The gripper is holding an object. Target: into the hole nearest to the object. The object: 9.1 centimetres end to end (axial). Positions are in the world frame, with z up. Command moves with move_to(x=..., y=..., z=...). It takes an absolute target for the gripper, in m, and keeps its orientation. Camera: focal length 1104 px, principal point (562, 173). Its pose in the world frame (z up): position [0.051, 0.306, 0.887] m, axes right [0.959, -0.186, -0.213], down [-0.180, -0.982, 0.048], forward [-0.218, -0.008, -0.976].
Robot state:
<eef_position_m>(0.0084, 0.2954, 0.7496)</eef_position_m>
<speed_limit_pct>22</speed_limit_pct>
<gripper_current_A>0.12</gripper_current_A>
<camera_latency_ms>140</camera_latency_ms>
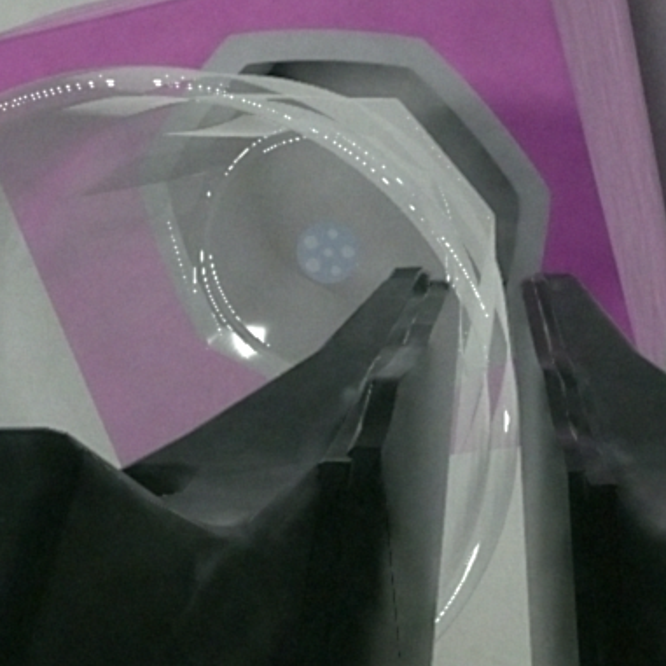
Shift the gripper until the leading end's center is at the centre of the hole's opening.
move_to(x=0.0082, y=0.2991, z=0.7414)
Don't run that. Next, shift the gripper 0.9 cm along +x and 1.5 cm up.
move_to(x=0.0174, y=0.2954, z=0.7646)
